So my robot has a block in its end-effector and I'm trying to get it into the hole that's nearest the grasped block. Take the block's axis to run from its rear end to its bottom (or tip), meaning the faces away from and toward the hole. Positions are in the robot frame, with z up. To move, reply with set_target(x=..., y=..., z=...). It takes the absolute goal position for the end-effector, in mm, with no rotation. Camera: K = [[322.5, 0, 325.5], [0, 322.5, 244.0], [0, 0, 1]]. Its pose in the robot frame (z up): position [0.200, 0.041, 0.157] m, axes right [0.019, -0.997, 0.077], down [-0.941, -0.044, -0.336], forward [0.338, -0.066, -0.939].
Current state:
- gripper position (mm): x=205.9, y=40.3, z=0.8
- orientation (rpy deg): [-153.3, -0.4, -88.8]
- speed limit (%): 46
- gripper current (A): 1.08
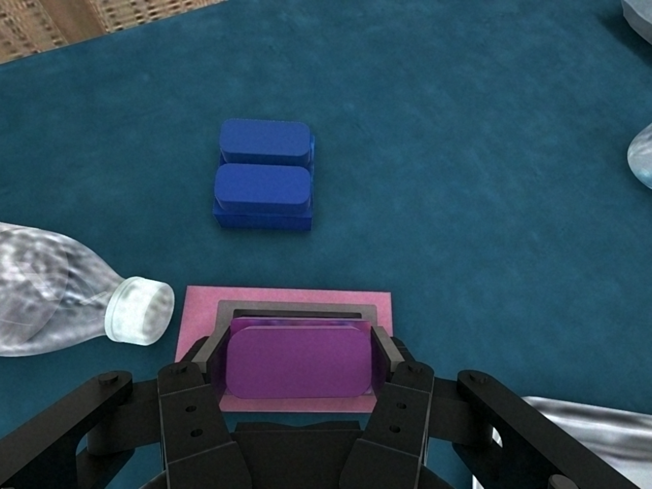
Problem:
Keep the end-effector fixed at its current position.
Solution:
set_target(x=205.9, y=40.3, z=0.8)
